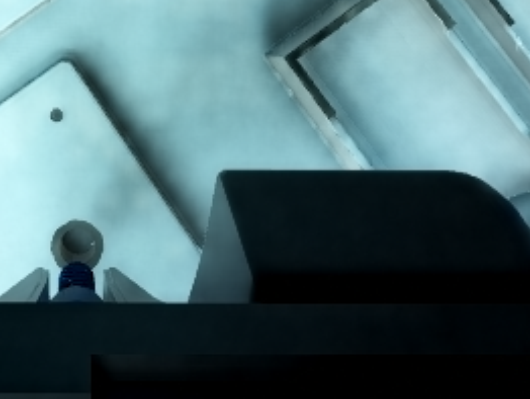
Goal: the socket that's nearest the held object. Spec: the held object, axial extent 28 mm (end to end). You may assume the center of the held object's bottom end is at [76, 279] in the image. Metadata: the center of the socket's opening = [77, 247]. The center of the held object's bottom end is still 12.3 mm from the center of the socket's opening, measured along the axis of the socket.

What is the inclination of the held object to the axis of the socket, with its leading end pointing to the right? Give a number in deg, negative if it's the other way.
-1.2

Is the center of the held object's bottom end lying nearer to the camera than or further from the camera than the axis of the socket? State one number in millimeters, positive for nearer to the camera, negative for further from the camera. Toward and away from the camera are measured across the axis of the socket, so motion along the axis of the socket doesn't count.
-3.8

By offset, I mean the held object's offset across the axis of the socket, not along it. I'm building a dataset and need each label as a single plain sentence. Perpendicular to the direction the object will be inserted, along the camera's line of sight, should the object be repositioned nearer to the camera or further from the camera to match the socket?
It should be repositioned nearer to the camera.
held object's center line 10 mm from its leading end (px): [76, 297]
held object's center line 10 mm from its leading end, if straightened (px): [75, 295]
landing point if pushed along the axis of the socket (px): [77, 263]
